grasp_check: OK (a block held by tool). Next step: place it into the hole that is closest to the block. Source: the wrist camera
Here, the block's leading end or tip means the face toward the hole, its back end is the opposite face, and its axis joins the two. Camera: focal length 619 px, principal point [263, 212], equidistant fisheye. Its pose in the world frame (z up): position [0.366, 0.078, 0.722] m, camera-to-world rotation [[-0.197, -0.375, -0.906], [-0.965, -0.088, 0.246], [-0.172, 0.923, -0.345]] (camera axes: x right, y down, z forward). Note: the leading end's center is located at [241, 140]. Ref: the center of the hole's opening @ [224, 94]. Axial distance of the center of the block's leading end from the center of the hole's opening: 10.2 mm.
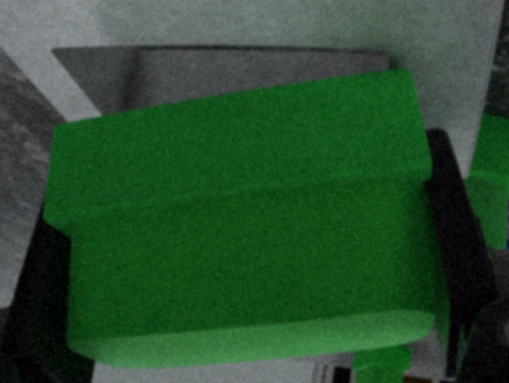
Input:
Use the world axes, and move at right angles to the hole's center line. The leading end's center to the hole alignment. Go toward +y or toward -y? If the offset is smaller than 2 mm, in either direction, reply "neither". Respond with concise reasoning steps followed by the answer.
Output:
Move to the right ≈ -5.1 mm, along [-0.35, -0.94, 0.00]
Move away from the viewer ≈ 2.5 mm, along [-0.94, 0.35, 0.00]
y: -5.1 × -0.94 + 2.5 × 0.35 = 5.7 mm
Answer: +y

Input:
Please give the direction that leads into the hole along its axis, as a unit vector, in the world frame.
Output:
[0.00, 0.00, -1.00]

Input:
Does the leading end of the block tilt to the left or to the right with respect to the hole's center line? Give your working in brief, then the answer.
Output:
Leading end at [241, 140]
30 mm back along its center line: [249, 295]
If it were straight, that would be at [209, 295]
The difference has a component of 38.4 px to the right
At about 5.91 px/mm, that's 38.4 / 5.91 = 6.5 mm
Its back end leans asin(6.5 / 30) = 13° that way, so its leading end points to the left
Answer: Left

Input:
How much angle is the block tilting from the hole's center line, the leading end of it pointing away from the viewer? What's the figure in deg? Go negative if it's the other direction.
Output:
6

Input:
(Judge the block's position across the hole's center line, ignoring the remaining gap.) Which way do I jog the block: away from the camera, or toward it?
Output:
away

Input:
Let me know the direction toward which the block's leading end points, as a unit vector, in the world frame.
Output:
[-0.02, 0.24, -0.97]

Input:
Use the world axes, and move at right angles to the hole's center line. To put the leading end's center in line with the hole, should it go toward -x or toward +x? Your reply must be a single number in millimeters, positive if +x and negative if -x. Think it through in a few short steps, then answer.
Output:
Move to the right ≈ -5.1 mm, along [-0.35, -0.94, 0.00]
Move away from the viewer ≈ 2.5 mm, along [-0.94, 0.35, 0.00]
x: -5.1 × -0.35 + 2.5 × -0.94 = -0.6 mm
Answer: -0.6

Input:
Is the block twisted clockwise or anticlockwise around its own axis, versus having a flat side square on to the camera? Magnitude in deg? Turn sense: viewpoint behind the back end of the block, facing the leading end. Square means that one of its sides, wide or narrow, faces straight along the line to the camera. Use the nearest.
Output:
Anticlockwise, 11 deg

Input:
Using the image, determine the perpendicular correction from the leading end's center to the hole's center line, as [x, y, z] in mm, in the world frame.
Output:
[-0.6, 5.6, 0.0]

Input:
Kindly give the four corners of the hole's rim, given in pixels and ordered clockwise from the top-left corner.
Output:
[48, 48], [388, 50], [391, 145], [113, 128]

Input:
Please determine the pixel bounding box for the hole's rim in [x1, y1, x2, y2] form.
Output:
[48, 48, 391, 145]

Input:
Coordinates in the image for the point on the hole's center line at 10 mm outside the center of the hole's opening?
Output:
[214, 139]

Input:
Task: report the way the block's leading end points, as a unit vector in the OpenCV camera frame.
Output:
[-0.06, -0.91, 0.41]

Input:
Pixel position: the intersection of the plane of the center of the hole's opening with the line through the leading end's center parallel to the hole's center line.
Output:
[251, 94]
